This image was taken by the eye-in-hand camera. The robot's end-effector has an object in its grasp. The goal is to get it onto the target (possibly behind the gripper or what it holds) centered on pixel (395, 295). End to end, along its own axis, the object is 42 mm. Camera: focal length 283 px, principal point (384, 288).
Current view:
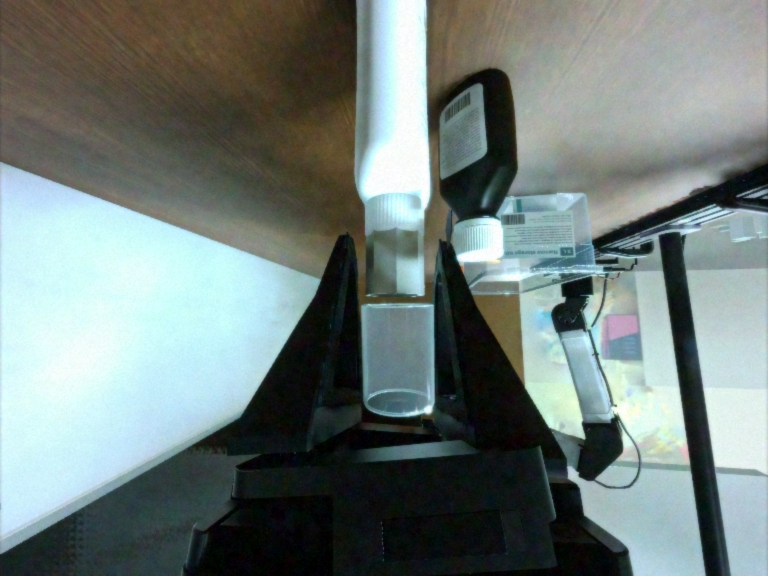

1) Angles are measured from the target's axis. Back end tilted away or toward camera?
away

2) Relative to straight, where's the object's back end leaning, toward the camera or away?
It's leaning away from the camera.

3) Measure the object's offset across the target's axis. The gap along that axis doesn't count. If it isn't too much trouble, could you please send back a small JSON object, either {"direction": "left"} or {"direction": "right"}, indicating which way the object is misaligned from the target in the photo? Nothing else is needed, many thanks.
{"direction": "right"}

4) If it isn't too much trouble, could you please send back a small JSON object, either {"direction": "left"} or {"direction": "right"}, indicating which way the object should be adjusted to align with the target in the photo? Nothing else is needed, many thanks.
{"direction": "left"}

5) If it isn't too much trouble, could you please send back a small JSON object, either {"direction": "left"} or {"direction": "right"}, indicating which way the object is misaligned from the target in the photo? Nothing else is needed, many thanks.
{"direction": "right"}
